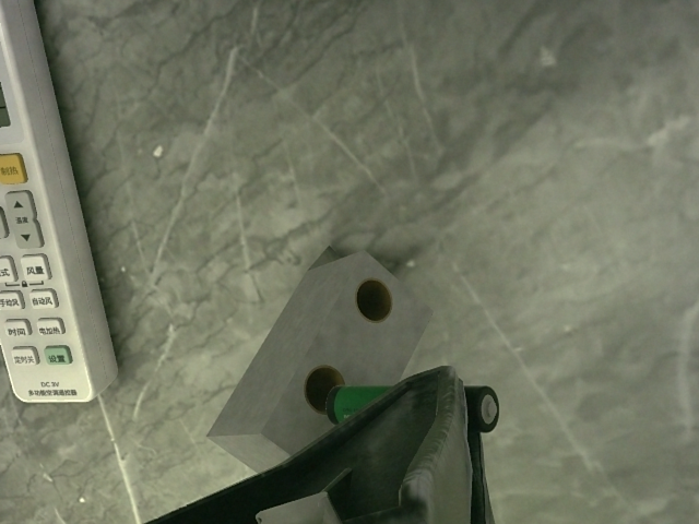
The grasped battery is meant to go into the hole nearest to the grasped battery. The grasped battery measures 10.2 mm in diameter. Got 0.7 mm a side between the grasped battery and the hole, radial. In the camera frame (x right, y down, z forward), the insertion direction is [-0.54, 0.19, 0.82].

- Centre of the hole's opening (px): [325, 389]
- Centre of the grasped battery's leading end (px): [337, 405]
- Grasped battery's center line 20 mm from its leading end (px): [402, 407]
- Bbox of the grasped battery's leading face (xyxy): [323, 385, 349, 426]
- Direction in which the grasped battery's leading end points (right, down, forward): [-0.77, 0.09, 0.63]
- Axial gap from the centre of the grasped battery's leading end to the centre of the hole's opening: 9.0 mm
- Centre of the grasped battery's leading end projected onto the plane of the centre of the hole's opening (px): [318, 407]

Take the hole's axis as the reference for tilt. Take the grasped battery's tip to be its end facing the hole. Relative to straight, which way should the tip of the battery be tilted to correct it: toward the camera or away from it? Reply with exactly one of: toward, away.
away

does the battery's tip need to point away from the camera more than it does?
yes

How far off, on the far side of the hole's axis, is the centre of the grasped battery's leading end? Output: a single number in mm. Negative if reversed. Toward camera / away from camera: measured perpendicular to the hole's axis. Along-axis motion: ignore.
-2.5

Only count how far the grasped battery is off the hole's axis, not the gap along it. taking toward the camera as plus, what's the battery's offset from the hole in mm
+2.5 mm

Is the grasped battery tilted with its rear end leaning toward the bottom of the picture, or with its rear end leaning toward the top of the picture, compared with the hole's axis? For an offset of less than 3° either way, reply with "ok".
Down

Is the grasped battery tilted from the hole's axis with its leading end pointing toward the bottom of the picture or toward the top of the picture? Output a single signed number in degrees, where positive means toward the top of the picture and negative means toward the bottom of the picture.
+5
